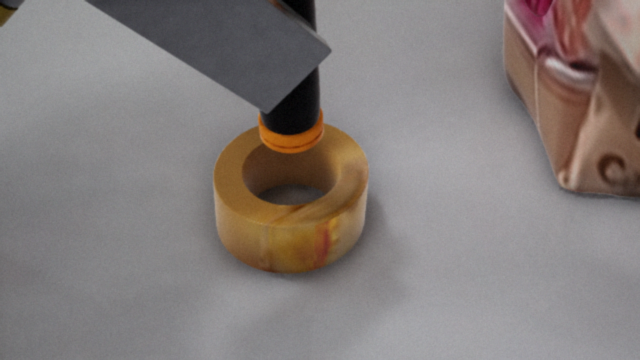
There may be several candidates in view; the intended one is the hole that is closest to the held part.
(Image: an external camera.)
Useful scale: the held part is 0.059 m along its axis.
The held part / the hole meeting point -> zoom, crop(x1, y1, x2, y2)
crop(220, 70, 380, 230)
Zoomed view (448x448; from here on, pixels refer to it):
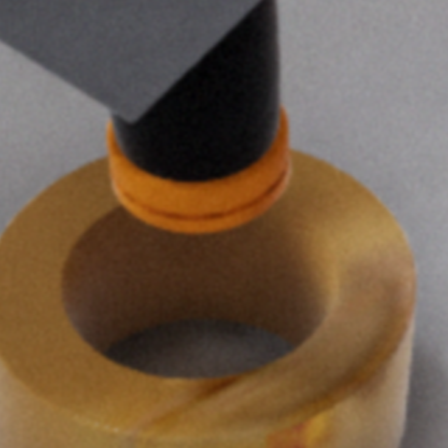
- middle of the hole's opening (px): (199, 278)
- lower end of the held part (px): (201, 172)
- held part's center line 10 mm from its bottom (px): (194, 97)
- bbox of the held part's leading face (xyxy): [111, 111, 290, 236]
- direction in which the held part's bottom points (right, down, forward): [0.04, 0.68, 0.74]
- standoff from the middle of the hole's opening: 14 mm
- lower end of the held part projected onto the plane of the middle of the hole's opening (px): (201, 273)
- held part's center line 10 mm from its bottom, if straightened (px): (200, 95)
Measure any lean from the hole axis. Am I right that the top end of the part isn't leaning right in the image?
Yes
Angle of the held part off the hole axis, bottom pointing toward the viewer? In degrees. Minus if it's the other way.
-2
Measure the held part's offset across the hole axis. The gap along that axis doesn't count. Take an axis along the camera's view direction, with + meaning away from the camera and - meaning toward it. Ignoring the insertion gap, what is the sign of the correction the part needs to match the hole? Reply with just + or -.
-
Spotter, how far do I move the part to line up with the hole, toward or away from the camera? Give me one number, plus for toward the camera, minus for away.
+1 mm
